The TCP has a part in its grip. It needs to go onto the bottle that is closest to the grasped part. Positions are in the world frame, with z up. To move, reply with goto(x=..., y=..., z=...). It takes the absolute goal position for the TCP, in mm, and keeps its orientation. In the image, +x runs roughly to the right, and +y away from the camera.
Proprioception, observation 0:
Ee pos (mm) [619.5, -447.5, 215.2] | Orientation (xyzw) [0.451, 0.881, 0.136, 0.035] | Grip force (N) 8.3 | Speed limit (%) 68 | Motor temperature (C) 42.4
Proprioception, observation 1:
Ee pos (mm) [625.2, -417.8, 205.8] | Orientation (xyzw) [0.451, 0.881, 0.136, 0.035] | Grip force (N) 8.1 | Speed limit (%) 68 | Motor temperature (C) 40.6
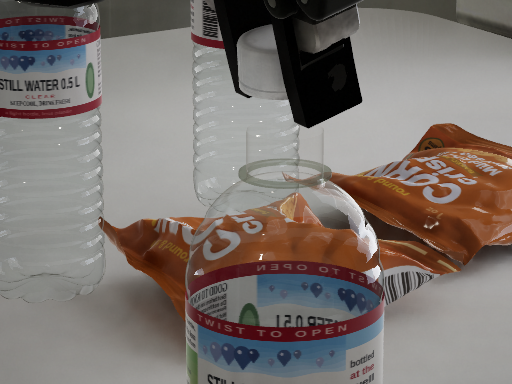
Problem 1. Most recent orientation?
[0.451, 0.881, 0.136, 0.035]
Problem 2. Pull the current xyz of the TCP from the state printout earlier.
[625.2, -417.8, 205.8]
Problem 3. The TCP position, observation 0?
[619.5, -447.5, 215.2]
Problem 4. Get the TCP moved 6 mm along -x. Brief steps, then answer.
Now at [625.2, -417.8, 205.8]
Move by [-6.0, 0.0, 0.0]
x: 625.2 - 6.0 = 619.2
y: -417.8 + 0.0 = -417.8
z: 205.8 + 0.0 = 205.8
Final answer: goto(x=619.2, y=-417.8, z=205.8)
